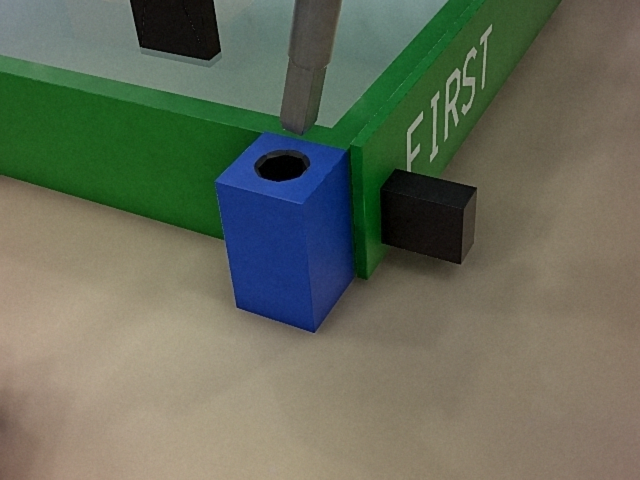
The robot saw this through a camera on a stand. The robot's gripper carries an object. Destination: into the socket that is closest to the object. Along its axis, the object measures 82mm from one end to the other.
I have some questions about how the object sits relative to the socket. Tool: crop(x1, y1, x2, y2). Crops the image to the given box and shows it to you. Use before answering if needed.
crop(230, 0, 430, 200)
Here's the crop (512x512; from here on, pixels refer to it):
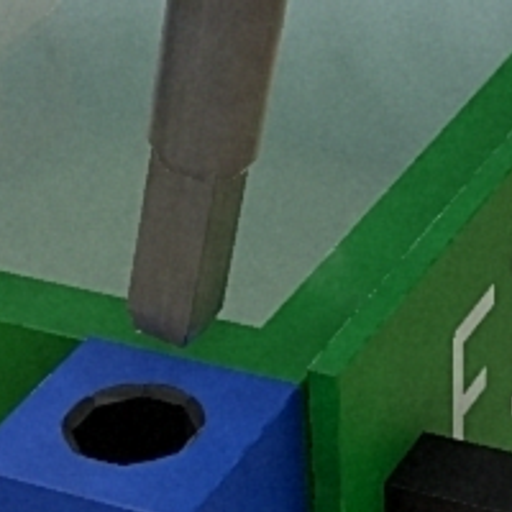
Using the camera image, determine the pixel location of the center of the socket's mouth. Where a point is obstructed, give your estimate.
x=133, y=422
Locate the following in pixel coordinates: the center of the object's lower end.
x=170, y=330
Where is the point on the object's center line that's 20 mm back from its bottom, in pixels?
x=199, y=162
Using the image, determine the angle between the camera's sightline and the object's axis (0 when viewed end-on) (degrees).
61
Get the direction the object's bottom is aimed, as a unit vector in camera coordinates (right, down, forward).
[-0.16, 0.80, 0.58]
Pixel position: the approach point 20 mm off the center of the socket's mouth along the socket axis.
x=115, y=264
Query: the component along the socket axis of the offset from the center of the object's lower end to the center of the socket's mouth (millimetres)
9.4
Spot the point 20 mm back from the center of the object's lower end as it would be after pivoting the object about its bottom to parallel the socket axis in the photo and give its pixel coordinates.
x=154, y=165
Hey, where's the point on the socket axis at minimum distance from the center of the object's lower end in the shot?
x=125, y=350
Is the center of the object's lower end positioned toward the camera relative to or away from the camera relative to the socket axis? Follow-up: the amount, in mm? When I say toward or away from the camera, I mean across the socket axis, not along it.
3.1 mm away
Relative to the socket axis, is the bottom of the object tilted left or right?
Left
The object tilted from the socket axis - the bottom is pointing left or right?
Left
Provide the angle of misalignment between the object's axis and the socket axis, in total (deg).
14
